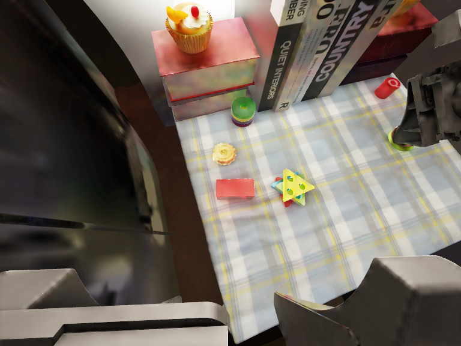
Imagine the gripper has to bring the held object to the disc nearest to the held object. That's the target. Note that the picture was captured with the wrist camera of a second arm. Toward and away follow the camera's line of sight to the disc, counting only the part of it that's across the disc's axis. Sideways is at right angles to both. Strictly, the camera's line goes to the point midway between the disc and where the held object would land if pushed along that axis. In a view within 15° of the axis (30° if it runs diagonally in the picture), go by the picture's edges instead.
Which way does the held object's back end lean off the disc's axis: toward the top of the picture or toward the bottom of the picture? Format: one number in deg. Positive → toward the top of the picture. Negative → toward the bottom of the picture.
-3
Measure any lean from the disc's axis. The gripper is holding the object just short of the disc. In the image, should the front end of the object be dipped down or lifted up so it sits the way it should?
down
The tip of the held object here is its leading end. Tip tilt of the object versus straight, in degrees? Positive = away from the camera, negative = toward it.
+10°
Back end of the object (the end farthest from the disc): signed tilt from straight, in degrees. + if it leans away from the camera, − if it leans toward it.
-10°
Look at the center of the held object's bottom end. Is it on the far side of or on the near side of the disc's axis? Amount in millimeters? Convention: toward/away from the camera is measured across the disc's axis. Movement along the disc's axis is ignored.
Can't tell exactly from this view: probably between 1 mm to the near side and 9 mm to the far side. I'd look again from closer, or from another side.
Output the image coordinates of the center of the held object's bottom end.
[404, 136]
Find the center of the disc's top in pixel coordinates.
[402, 138]
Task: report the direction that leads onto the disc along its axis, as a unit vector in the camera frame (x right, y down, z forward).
[-0.02, 0.33, 0.95]
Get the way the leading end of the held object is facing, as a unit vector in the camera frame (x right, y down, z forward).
[0.11, 0.20, 0.97]
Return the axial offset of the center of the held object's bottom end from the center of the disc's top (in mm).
5
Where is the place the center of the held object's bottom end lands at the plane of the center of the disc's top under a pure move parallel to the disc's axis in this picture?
[402, 137]
